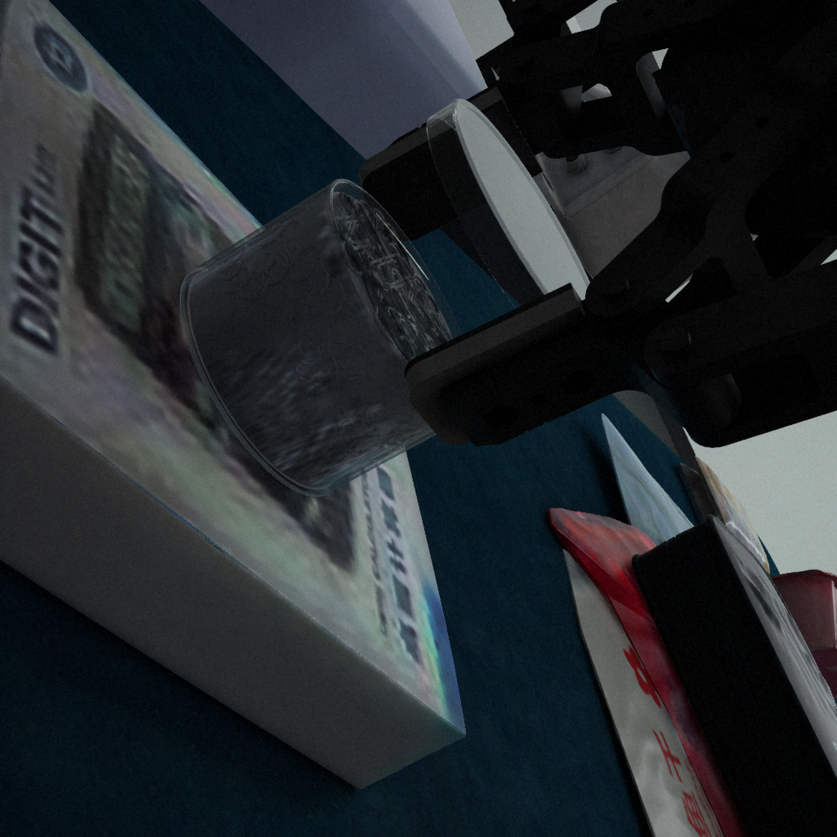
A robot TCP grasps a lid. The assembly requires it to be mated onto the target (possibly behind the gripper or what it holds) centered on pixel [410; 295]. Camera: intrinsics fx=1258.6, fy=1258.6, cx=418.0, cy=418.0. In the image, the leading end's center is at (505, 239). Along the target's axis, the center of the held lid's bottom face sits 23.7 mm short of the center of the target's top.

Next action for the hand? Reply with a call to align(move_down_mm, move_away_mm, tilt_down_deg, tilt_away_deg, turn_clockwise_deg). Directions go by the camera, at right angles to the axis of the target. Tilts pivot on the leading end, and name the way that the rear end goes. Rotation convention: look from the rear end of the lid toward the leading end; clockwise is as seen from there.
align(-0.1, -0.3, 1, 1, 0)
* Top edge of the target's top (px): (341, 175)
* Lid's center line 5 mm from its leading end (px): (526, 227)
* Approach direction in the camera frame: [-0.84, 0.46, 0.29]
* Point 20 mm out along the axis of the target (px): (490, 248)
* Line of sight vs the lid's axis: 79 degrees
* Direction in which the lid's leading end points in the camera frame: [-0.82, 0.47, 0.32]
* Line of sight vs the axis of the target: 75 degrees
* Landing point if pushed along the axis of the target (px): (410, 295)
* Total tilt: 2 degrees
